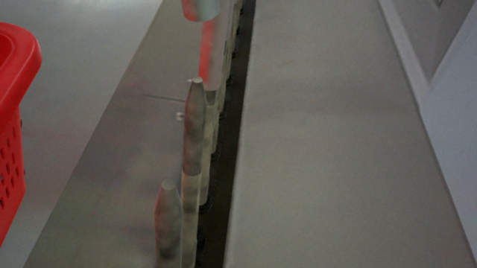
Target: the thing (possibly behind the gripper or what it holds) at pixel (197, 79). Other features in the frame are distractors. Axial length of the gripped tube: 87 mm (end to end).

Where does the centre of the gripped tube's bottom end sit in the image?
[201, 11]
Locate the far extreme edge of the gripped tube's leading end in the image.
[201, 0]
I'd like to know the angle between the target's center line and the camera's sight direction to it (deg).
53°
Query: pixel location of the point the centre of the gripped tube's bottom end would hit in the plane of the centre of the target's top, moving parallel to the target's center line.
[197, 79]
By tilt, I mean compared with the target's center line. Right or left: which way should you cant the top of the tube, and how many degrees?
Right, 11 degrees
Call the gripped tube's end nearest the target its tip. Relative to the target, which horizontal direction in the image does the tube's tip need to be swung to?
Left
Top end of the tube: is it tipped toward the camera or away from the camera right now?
toward
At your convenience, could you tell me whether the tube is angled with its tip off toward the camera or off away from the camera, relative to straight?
Away
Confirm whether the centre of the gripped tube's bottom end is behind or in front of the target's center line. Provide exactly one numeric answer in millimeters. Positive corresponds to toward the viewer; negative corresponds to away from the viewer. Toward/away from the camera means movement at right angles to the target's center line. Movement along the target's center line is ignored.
0.0
